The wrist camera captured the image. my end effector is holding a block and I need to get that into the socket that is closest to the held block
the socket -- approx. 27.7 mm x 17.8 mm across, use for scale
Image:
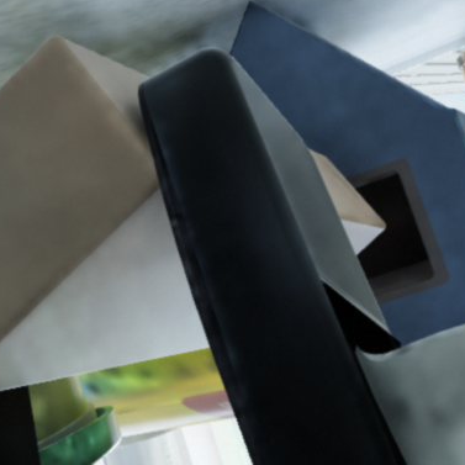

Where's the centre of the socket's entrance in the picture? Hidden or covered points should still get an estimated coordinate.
(334, 250)
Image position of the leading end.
(297, 245)
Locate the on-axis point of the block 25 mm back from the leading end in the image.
(239, 239)
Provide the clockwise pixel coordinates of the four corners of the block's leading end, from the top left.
(211, 262), (325, 154), (388, 226), (269, 336)
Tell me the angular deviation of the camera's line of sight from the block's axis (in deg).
17
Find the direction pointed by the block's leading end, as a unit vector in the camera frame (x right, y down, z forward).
[0.31, 0.17, 0.94]
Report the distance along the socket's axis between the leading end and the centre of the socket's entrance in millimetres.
Can't tell exactly when looking along the axis: probably 6 to 21 mm. A side view would help.
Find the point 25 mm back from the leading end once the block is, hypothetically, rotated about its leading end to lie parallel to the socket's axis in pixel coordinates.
(247, 266)
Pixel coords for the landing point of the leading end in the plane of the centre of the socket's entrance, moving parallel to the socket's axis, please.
(312, 238)
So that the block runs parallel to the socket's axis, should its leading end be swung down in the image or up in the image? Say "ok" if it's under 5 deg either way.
Up
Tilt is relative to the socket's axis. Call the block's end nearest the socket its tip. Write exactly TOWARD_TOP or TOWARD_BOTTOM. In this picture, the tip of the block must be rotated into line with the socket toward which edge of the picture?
TOWARD_TOP
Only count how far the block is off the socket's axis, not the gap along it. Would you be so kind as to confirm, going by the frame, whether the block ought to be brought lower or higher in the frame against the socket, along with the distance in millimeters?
Lower, 1.7 mm
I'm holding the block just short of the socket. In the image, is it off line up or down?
up
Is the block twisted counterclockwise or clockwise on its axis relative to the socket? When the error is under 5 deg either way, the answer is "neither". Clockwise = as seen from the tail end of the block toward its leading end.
Counterclockwise
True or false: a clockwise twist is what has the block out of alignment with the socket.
False
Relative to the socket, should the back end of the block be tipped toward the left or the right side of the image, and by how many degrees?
Toward the right side, 3 degrees
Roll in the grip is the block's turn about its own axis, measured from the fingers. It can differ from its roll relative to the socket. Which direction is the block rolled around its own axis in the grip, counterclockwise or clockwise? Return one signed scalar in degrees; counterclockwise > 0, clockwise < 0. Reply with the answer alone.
+15
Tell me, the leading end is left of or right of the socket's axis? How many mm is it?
3.6 mm left
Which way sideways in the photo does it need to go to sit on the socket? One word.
right
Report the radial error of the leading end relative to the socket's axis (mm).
4.0
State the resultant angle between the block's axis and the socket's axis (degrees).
8
